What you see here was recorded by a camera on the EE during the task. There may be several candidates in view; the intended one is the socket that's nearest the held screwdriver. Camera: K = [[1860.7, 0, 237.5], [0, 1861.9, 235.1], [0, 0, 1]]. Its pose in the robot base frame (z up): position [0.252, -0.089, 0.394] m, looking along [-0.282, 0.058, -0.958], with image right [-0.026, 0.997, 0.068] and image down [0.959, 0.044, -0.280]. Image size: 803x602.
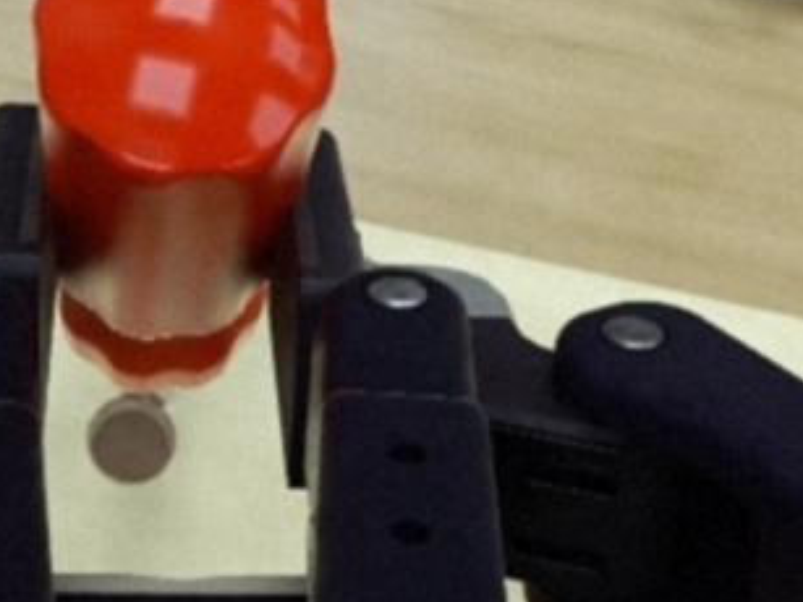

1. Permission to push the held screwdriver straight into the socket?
No. Move the held screwdriver 2.5 mm to the left and 7.1 mm toward the bottom of the picture. Then slide it straight in.
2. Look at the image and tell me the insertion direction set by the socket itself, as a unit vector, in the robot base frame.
[0.00, 0.00, -1.00]
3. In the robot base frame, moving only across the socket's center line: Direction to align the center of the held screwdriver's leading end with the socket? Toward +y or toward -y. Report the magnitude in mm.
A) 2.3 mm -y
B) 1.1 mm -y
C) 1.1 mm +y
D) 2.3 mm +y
A
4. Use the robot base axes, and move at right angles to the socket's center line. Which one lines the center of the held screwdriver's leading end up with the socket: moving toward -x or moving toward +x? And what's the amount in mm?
+x, 7.2 mm
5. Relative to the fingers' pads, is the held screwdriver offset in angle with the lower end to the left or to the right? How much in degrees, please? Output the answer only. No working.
left, 1°
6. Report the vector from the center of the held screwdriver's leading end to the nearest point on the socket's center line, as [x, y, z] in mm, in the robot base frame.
[7.2, -2.3, 0.0]
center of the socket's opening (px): (131, 439)
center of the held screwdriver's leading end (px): (149, 388)
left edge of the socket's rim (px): (89, 439)
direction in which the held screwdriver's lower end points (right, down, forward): [-0.07, 0.30, 0.95]
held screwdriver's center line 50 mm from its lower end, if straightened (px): (158, 306)
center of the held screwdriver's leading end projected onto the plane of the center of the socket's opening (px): (148, 391)
